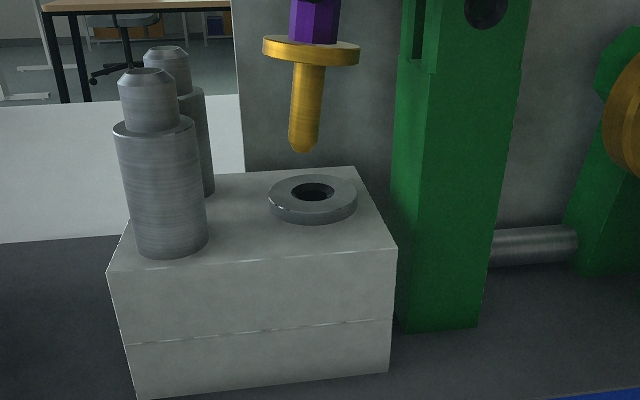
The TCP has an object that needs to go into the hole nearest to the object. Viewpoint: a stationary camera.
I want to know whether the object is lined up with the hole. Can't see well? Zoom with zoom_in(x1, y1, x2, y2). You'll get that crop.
zoom_in(230, 10, 460, 240)
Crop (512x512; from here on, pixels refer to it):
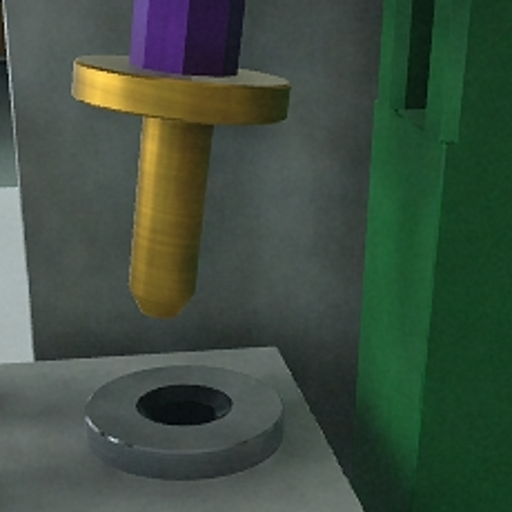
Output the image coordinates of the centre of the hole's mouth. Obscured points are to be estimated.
(184, 404)
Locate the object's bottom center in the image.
(159, 312)
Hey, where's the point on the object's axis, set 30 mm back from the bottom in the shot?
(185, 50)
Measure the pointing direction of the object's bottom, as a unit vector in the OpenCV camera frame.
[-0.11, 0.91, 0.39]
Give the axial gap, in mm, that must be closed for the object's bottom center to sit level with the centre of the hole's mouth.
14.5 mm
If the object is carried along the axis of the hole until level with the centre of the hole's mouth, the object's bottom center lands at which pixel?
(162, 420)
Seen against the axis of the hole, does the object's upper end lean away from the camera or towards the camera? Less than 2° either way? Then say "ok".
Away
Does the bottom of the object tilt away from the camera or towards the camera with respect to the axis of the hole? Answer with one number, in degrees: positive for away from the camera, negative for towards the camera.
-3.3
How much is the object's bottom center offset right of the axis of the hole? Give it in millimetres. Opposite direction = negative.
-2.8
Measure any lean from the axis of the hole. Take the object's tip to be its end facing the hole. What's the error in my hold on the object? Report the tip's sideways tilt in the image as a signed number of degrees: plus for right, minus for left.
-6.8°
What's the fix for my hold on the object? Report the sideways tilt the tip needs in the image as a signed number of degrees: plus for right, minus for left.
6.8°
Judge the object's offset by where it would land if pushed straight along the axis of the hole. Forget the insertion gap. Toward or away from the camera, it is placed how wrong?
Too much toward the camera
